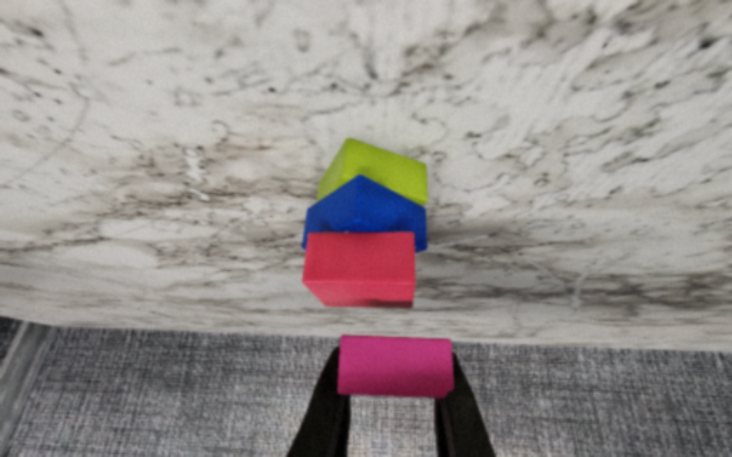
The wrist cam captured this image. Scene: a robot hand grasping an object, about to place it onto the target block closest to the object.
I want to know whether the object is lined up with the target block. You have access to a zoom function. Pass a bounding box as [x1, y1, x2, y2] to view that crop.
[280, 167, 570, 457]
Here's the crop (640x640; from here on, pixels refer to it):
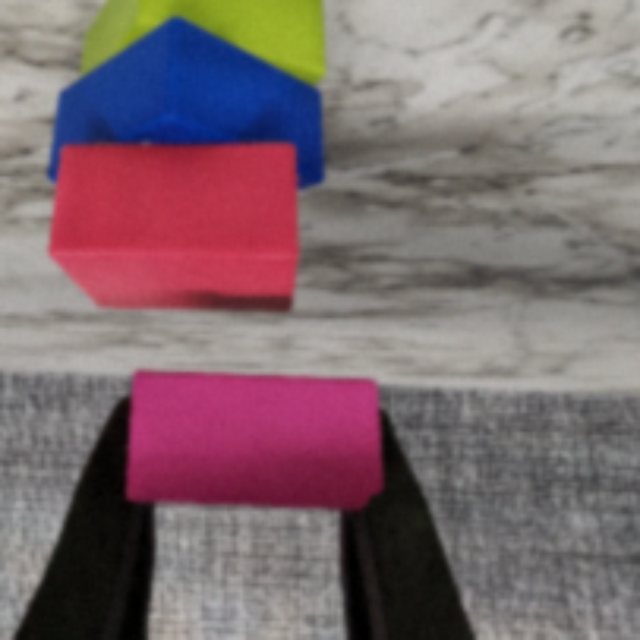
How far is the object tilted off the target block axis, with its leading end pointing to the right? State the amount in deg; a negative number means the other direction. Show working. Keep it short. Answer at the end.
Leading end at [247, 381]
10 mm back along its center line: [246, 459]
If it were straight, that would be at [246, 459]
The difference has a component of 0.4 px to the right
At about 7.43 px/mm, that's 0.4 / 7.43 = 0.1 mm
Its tail end leans asin(0.1 / 10) = 1° that way, so its leading end points to the left
Answer: -1
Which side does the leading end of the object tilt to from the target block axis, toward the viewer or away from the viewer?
Toward
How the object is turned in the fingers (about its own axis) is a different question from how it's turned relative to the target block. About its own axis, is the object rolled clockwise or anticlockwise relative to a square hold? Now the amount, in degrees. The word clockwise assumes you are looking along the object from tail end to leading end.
6° clockwise
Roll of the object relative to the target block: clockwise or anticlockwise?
Clockwise
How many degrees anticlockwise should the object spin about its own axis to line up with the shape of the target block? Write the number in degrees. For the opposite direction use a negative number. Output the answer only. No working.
6
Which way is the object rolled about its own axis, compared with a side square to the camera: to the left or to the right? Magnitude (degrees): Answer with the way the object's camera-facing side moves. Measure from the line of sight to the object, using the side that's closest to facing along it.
4° right
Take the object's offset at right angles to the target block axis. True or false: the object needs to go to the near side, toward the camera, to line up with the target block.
True
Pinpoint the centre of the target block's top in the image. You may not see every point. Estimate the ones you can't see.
[183, 288]
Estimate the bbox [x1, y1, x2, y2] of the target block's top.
[43, 255, 300, 314]
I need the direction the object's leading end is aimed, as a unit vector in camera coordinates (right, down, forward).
[0.04, -0.93, 0.37]
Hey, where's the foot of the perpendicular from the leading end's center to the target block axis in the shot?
[179, 369]
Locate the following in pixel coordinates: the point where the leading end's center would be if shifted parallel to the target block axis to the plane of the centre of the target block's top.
[247, 305]
